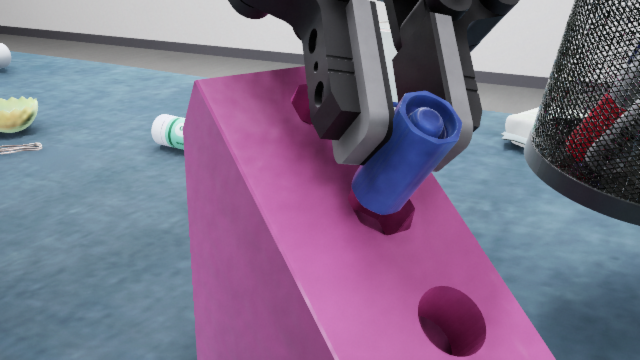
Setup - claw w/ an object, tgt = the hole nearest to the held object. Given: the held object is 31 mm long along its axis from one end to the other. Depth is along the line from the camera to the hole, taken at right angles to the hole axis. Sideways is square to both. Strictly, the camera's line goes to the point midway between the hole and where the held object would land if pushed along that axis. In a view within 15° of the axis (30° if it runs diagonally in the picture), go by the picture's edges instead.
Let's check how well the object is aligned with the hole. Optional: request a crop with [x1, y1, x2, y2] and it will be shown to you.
[220, 50, 450, 280]
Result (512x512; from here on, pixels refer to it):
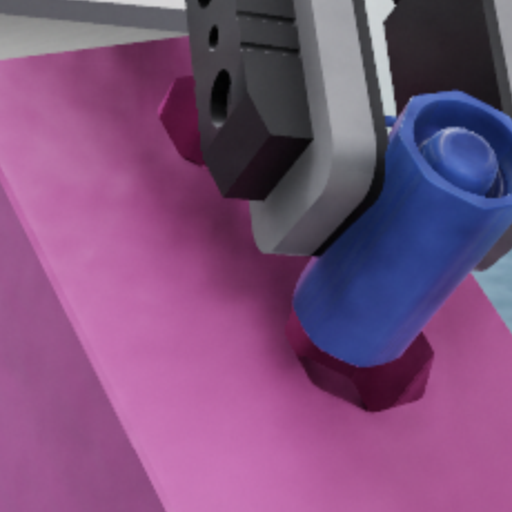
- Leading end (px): [351, 314]
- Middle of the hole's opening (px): [360, 342]
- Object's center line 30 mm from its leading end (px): [466, 153]
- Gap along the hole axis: 9.8 mm
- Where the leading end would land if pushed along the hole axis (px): [321, 358]
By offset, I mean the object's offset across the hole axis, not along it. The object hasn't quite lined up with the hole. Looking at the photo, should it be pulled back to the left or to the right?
It should be pulled back to the right.
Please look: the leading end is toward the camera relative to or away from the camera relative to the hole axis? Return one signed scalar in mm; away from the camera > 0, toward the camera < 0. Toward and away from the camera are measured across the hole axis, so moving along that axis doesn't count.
-6.0
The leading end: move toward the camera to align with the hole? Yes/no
No
